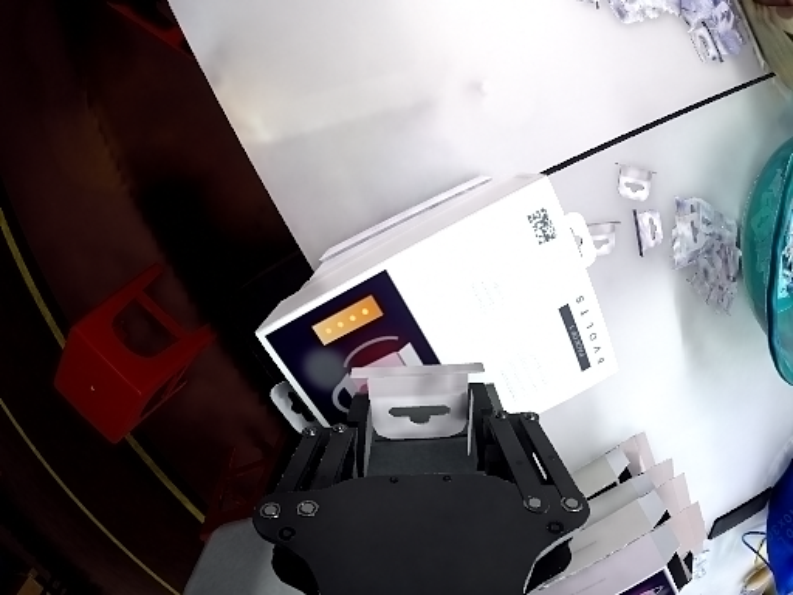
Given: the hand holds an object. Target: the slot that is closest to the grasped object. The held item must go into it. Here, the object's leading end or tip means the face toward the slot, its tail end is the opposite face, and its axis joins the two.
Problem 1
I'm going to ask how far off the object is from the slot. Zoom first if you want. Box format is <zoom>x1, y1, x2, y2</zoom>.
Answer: <zoom>350, 330, 510, 490</zoom>
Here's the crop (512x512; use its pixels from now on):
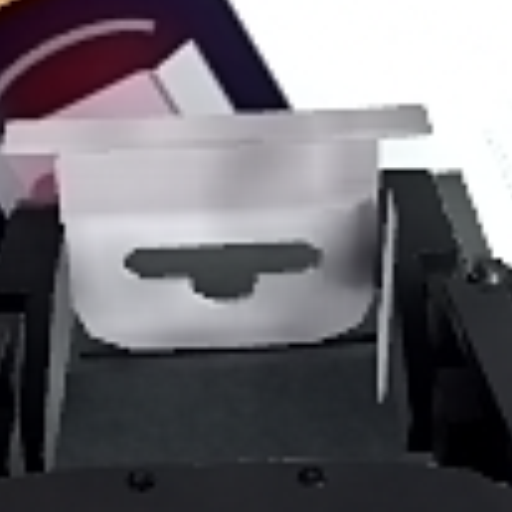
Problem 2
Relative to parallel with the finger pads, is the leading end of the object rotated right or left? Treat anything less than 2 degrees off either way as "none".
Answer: none
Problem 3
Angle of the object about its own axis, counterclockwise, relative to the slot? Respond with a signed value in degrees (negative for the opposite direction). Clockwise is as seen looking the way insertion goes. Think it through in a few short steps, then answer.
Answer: Across its leading end, its midline runs from (108, 347) to (342, 337)
Matched to the slot, that would run from (108, 348) to (341, 337)
So it's rolled about 1° clockwise
Answer: -1
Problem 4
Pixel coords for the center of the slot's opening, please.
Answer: (231, 348)
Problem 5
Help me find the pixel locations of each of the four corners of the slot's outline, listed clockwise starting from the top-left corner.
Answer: (80, 351), (381, 333), (383, 342), (79, 360)
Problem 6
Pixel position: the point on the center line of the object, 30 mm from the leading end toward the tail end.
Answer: (217, 149)
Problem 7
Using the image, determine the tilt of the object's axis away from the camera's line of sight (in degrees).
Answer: 53 degrees
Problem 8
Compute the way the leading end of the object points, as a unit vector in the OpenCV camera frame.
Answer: [0.06, 0.95, 0.29]
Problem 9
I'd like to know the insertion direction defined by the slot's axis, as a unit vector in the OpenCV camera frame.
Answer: [0.07, 0.94, 0.32]
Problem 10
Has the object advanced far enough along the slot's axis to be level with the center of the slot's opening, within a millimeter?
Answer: Yes
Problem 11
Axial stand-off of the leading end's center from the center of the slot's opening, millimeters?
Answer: 0.6 mm
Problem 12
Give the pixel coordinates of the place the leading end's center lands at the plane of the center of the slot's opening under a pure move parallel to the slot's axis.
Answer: (225, 347)
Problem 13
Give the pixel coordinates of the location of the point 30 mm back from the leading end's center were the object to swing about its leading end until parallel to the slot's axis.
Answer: (214, 153)
